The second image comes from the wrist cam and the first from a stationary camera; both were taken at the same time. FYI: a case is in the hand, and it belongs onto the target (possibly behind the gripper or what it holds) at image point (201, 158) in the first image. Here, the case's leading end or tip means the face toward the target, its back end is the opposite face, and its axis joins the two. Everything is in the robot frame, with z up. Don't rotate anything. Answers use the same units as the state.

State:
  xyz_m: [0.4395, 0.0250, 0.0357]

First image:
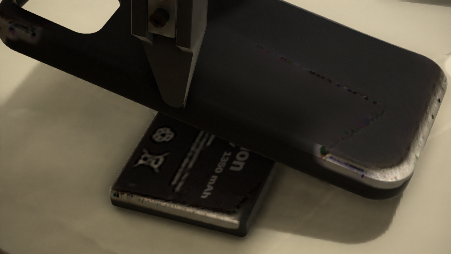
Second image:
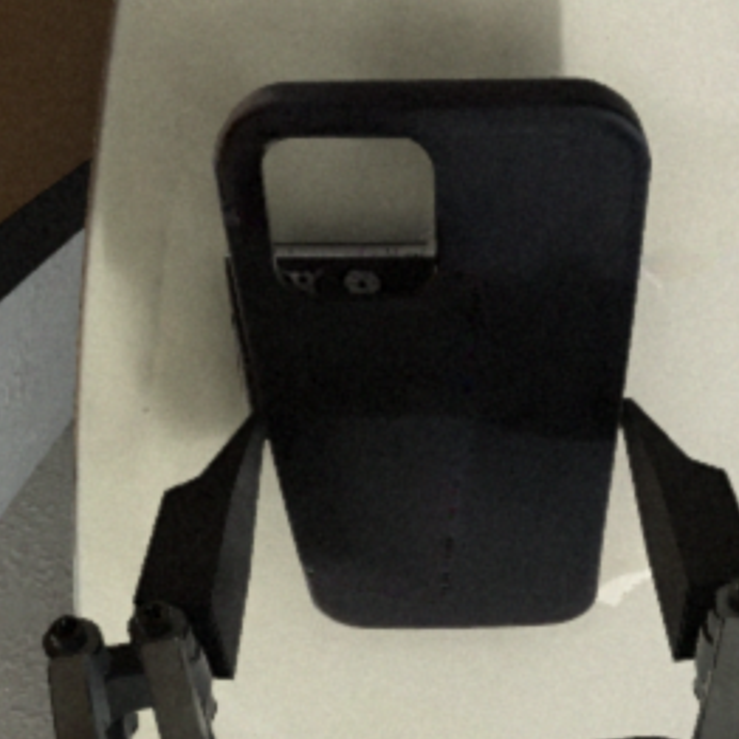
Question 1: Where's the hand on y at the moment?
0.0250 m
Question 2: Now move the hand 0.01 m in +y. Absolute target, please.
[0.4395, 0.0350, 0.0357]
